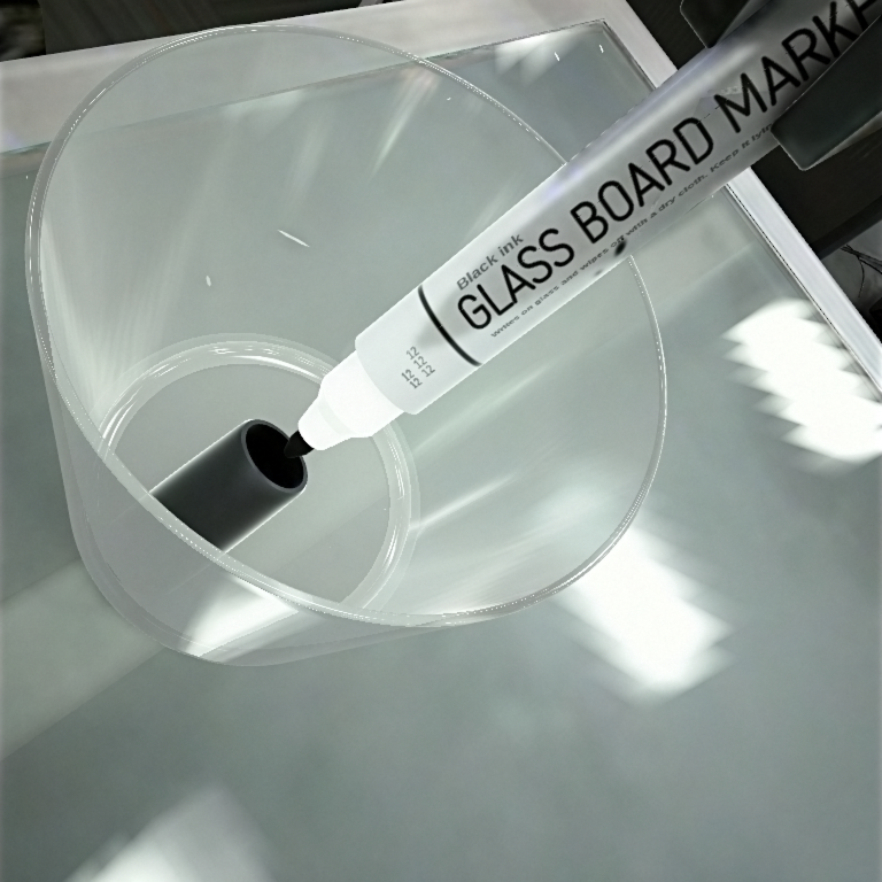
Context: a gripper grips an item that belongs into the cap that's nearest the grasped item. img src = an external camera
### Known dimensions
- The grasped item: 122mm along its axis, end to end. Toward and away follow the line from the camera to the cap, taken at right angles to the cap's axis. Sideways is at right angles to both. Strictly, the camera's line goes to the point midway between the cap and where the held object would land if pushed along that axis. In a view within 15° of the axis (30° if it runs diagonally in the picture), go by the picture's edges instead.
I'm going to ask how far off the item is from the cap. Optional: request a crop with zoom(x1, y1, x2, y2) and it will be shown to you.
zoom(190, 380, 370, 560)
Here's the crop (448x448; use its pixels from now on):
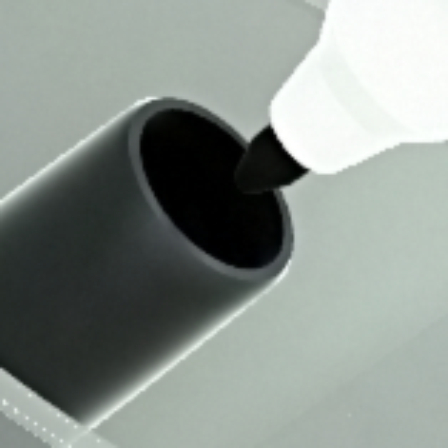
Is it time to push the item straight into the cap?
Yes. It's lined up and straight, so guide it straight in.
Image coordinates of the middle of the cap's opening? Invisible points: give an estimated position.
(214, 188)
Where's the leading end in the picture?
(240, 185)
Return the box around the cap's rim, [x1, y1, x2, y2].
[139, 108, 283, 269]
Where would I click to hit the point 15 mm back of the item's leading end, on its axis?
(394, 64)
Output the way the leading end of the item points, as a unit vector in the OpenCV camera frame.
[-0.76, 0.55, 0.34]
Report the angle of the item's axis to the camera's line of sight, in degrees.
59°
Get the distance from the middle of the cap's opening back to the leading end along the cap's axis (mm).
2.8 mm
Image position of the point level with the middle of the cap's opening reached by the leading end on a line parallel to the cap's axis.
(213, 206)
